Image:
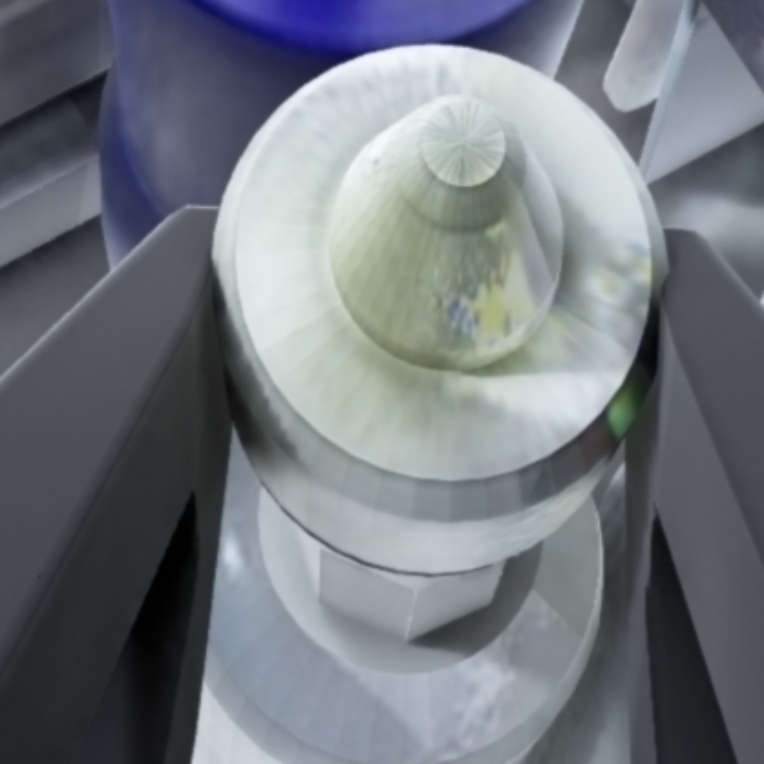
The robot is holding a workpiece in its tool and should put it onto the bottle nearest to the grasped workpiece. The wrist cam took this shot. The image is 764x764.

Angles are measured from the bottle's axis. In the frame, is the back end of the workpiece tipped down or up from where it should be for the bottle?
down

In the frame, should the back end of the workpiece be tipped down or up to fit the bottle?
up

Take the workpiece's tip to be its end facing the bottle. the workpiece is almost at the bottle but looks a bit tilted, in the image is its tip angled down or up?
its tip is angled up.

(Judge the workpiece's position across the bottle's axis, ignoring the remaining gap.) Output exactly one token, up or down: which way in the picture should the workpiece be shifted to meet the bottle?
up

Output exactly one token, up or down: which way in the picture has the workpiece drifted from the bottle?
down

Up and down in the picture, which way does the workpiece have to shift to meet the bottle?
Up

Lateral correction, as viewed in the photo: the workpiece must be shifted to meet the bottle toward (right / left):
Right
